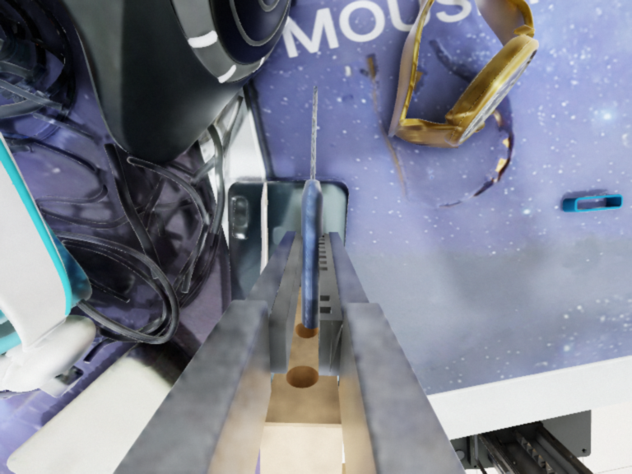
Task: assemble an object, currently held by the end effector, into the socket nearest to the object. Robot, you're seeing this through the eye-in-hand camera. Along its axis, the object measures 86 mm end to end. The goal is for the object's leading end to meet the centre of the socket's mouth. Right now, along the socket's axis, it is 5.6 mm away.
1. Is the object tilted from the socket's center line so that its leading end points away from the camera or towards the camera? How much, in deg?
Away, 4°

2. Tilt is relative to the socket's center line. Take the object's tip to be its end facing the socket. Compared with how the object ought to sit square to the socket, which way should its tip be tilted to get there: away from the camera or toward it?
Toward it

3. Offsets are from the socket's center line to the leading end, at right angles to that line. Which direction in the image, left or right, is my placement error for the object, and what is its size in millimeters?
Right, 2 mm

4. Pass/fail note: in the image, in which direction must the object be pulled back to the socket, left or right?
Left

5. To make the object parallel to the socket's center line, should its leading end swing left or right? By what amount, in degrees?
0°

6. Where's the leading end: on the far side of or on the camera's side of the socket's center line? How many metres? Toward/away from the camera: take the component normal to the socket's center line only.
Camera's side, 0.005 m

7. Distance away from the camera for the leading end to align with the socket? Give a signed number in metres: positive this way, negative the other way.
0.005
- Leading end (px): (311, 321)
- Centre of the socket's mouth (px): (307, 329)
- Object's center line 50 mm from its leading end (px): (313, 193)
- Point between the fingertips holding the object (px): (312, 247)
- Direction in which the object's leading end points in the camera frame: [-0.01, 0.99, 0.17]
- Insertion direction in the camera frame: [-0.02, 0.99, 0.11]
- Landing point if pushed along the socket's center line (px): (311, 335)
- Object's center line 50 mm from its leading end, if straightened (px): (313, 193)
